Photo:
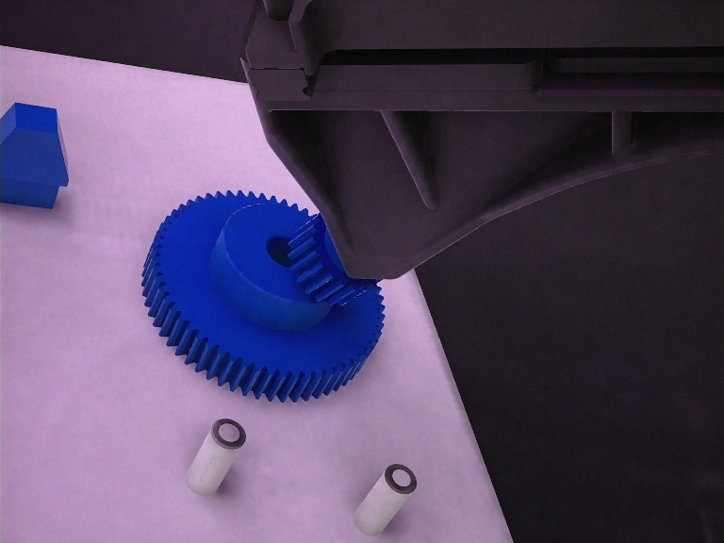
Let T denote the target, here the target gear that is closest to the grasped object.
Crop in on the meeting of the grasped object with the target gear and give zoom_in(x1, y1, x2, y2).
zoom_in(190, 110, 490, 410)
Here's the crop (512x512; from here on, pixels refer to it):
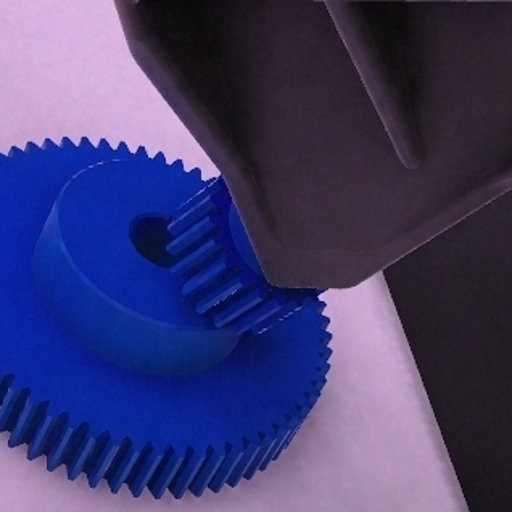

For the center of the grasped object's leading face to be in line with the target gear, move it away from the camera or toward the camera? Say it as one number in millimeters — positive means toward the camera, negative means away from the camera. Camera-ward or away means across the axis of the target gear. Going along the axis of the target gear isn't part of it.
-3.4

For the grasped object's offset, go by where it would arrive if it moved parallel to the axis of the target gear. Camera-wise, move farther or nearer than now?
Farther

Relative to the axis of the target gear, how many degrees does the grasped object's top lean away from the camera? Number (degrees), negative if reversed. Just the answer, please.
-8

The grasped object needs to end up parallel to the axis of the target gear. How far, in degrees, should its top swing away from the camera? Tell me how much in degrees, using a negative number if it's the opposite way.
8

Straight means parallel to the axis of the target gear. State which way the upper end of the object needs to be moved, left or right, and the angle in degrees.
Left, 18 degrees

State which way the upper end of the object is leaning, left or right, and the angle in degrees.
Right, 18 degrees

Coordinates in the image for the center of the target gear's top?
(164,240)

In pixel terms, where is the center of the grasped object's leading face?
(230,263)

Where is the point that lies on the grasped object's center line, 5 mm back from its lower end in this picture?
(251,249)

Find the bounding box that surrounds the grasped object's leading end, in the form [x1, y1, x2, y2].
[166, 192, 292, 335]

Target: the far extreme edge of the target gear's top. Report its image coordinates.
(200,176)

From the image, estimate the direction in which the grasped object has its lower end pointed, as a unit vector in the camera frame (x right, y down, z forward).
[-0.60, 0.38, 0.71]

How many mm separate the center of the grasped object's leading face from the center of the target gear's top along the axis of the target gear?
5.2 mm

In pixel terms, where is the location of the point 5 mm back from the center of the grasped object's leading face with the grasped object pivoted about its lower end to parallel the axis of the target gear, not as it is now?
(243,239)

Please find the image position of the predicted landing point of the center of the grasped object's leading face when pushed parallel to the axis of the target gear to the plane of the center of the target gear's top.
(217,286)
